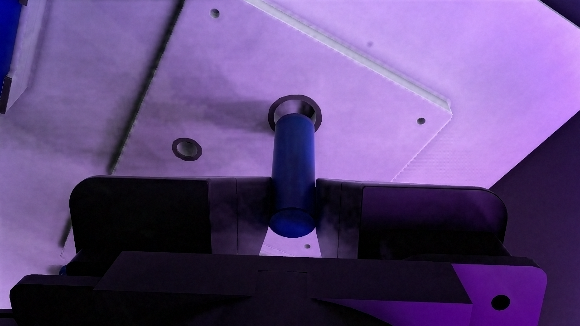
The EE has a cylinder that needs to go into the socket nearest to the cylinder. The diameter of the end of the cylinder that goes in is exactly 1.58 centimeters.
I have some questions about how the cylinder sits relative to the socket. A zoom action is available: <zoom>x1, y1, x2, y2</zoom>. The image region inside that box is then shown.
<zoom>210, 50, 380, 220</zoom>
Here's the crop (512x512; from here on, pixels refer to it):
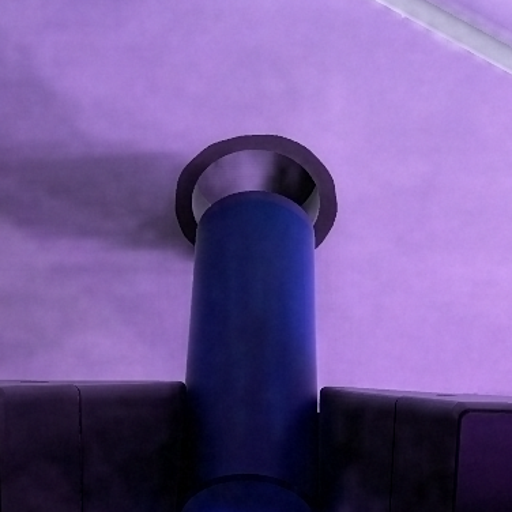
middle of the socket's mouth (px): (255, 203)
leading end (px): (255, 234)
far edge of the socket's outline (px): (254, 255)
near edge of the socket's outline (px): (256, 149)
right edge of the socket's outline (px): (320, 205)
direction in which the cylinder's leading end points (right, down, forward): [0.02, -0.70, 0.72]
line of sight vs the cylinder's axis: 40°
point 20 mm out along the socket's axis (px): (253, 296)
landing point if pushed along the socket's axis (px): (255, 220)
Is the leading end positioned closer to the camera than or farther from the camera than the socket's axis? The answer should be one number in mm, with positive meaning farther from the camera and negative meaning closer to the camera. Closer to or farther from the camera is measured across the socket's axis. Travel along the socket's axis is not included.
+2.8
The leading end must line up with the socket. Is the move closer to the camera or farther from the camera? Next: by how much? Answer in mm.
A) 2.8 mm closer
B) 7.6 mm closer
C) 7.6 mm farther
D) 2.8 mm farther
A
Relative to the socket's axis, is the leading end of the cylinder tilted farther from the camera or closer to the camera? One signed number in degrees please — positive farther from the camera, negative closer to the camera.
-4
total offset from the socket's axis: 2.8 mm
